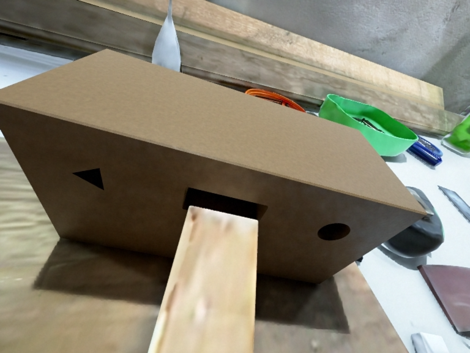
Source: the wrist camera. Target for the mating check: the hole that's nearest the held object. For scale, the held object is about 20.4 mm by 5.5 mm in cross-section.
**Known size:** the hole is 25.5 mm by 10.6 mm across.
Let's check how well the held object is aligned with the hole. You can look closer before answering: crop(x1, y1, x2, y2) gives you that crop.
crop(80, 113, 320, 353)
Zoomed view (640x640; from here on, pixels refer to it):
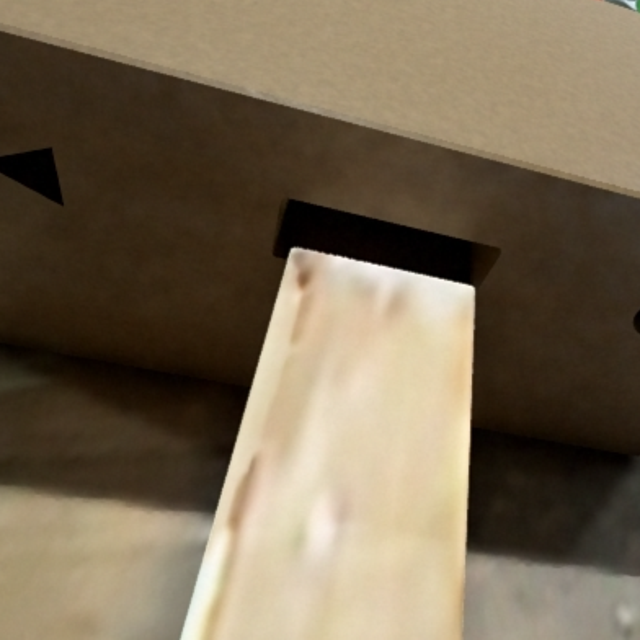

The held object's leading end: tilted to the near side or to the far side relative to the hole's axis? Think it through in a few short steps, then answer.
If it were straight, the held object would be seen about 53° from end-on
It's seen about 63° from end-on
Its rear end leans 63 - 53 = 10° to the far side, so its leading end points to the near side
So: near side

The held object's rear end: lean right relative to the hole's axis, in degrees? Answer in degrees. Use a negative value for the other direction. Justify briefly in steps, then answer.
Leading end at [381, 276]
20 mm back along its center line: [348, 481]
If it were straight, that would be at [358, 472]
The difference has a component of 9.3 px left
At about 11.73 px/mm, that's 9.3 / 11.73 = 0.8 mm
Its rear end leans asin(0.8 / 20) = 2° that way, so its leading end points right
So: -2
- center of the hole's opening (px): [384, 252]
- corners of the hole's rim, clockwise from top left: [281, 196], [504, 248], [471, 299], [270, 256]
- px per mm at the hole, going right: 8.6
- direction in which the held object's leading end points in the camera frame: [0.10, -0.78, 0.62]
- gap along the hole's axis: 3.8 mm
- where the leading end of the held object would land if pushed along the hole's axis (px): [384, 249]
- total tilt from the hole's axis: 10 degrees
